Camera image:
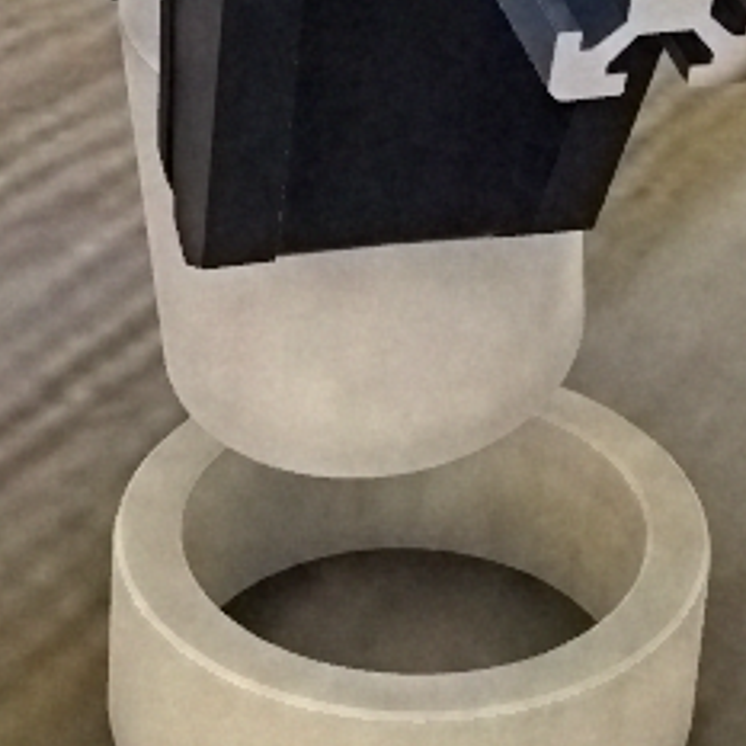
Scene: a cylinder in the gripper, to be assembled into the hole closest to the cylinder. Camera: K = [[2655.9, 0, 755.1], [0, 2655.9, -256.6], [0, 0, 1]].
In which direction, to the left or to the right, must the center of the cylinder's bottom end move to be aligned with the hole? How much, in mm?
4 mm right

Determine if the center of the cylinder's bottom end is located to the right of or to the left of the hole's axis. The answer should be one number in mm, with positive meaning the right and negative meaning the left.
-4

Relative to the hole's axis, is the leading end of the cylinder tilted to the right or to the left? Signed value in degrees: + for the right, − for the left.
6

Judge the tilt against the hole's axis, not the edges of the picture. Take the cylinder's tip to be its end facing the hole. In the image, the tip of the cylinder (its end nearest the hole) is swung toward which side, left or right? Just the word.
right

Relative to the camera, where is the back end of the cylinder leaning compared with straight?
Toward the camera

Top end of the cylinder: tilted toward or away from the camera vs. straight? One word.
toward

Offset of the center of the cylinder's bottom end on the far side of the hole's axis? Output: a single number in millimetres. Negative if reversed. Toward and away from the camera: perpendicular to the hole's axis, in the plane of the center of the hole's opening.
4

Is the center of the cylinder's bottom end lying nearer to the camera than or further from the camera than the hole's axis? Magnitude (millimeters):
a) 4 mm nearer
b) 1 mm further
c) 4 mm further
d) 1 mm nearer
c

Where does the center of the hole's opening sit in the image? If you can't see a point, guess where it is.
(417, 516)

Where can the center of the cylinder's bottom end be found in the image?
(376, 323)

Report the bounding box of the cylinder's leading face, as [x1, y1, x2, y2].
[164, 185, 584, 480]

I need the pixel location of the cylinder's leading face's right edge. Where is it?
(584, 316)

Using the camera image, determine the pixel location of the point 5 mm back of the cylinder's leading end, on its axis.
(371, 270)

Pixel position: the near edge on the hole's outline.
(409, 669)

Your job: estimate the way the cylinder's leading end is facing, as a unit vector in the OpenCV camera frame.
[-0.01, 0.85, 0.52]

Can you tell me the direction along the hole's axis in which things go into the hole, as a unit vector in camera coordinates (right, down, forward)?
[-0.10, 0.94, 0.32]

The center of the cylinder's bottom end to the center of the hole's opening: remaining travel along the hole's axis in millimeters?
13 mm

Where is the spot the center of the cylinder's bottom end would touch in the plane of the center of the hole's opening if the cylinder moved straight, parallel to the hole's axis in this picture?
(365, 482)
